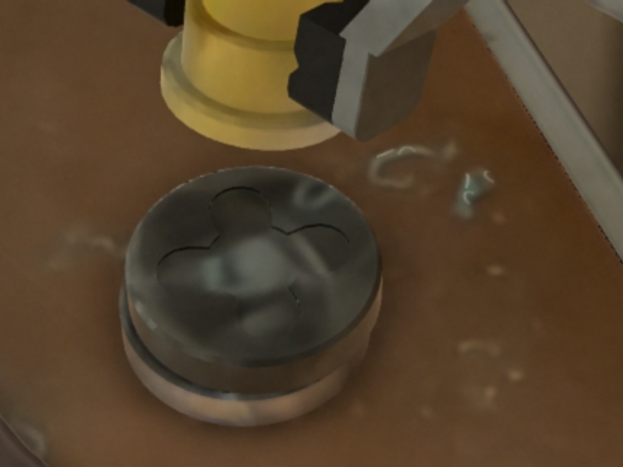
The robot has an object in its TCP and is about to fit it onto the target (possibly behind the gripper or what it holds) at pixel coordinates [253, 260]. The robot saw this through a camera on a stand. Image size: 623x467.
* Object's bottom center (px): [260, 89]
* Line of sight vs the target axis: 39°

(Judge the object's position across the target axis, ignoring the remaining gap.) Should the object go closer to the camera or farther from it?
Farther

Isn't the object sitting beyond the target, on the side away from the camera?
No
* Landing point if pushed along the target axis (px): [266, 288]

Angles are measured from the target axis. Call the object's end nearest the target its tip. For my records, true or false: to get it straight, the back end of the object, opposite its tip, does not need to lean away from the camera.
True
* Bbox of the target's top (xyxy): [124, 163, 381, 364]

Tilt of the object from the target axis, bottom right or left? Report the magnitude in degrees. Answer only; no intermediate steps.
6° left

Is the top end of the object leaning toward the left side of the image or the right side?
Right side
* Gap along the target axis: 54.7 mm

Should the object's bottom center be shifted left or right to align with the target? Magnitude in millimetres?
2.2 mm left

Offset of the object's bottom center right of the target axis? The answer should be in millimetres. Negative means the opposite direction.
2.2
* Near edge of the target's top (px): [257, 365]
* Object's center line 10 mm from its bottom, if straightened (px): [259, 47]
